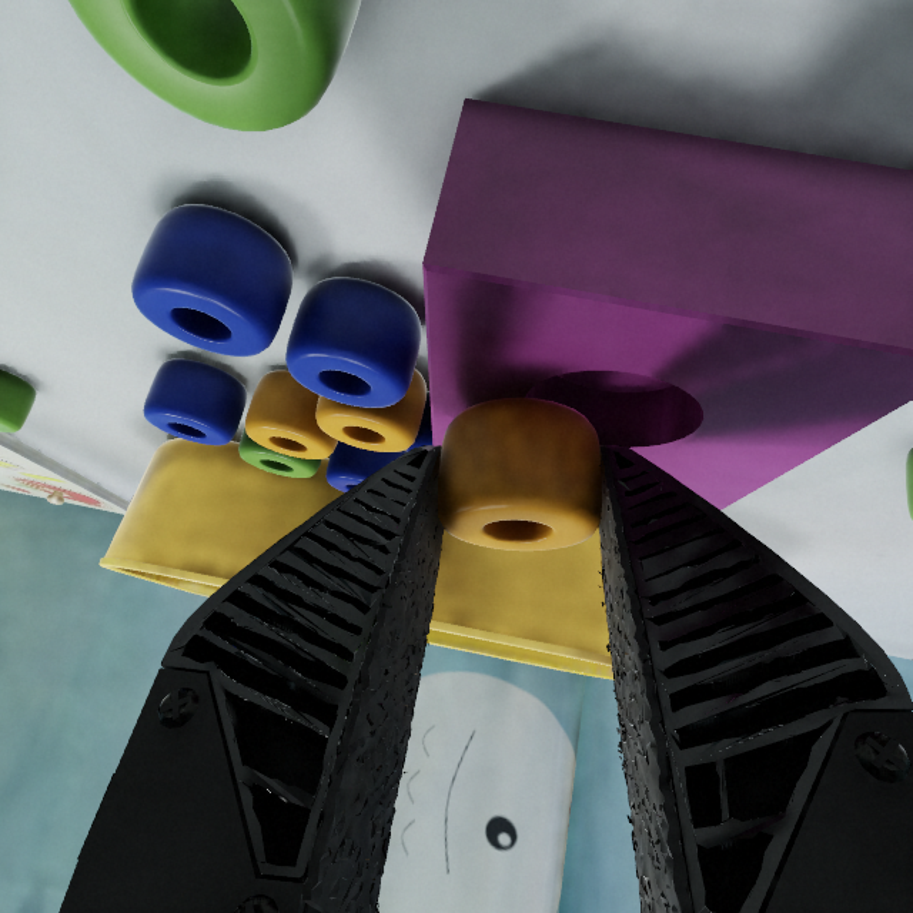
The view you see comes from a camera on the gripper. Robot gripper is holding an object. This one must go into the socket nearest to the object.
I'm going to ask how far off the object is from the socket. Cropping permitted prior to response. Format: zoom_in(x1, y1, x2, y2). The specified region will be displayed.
zoom_in(290, 240, 820, 770)
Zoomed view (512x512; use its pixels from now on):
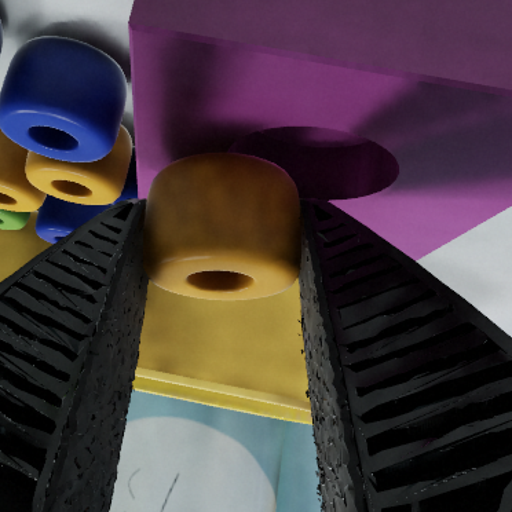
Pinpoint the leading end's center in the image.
(222, 184)
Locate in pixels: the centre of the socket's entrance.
(309, 167)
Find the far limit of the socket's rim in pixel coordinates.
(299, 198)
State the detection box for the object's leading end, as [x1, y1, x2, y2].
[152, 148, 294, 213]
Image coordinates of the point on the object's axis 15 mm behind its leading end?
(220, 259)
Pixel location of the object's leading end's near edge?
(222, 147)
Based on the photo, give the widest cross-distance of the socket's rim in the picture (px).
173 px
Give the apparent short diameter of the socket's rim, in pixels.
72 px
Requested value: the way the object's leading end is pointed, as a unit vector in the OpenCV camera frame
[0.07, -0.91, 0.41]
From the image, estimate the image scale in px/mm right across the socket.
5.9
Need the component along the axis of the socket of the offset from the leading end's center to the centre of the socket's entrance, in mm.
2 mm
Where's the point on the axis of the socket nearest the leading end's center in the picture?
(308, 180)
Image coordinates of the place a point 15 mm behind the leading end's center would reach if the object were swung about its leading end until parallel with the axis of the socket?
(209, 260)
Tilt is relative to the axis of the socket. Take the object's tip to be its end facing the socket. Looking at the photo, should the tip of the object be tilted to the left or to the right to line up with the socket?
To the right.
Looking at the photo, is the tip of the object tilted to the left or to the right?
To the left.
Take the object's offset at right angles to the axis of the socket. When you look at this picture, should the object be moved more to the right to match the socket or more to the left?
right
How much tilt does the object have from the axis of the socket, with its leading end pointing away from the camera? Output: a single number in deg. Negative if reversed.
+4
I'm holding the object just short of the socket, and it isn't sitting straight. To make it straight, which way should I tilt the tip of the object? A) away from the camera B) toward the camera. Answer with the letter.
B
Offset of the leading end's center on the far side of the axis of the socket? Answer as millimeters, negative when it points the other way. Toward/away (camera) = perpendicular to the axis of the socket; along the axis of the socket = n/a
+7
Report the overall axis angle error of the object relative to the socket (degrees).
9°
